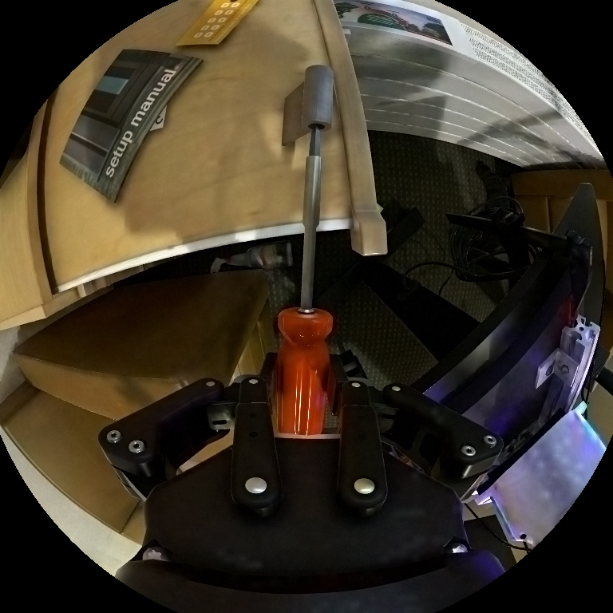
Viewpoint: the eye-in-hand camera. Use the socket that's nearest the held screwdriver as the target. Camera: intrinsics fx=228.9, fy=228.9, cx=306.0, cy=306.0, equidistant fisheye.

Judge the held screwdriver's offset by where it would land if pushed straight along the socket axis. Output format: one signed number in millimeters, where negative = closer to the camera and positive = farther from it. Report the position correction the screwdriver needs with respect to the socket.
3
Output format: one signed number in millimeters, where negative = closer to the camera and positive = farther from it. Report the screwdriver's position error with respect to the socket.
-3
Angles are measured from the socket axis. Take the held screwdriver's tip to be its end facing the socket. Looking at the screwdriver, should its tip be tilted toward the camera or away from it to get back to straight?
toward
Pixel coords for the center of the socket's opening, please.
x=316, y=126
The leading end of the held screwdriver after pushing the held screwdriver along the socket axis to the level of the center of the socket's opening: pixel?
x=316, y=124
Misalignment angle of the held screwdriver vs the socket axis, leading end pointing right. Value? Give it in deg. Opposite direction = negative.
0
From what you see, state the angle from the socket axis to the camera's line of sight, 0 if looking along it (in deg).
65
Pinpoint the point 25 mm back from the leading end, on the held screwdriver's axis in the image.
x=313, y=164
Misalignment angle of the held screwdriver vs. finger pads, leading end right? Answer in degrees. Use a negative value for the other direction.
0
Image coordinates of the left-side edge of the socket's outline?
x=308, y=126
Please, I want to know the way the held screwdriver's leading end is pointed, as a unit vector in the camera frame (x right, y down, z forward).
[0.05, -0.98, -0.21]
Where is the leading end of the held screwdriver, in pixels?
x=315, y=127
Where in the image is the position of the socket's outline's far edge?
x=316, y=129
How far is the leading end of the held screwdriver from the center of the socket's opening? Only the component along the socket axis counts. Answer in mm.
2 mm
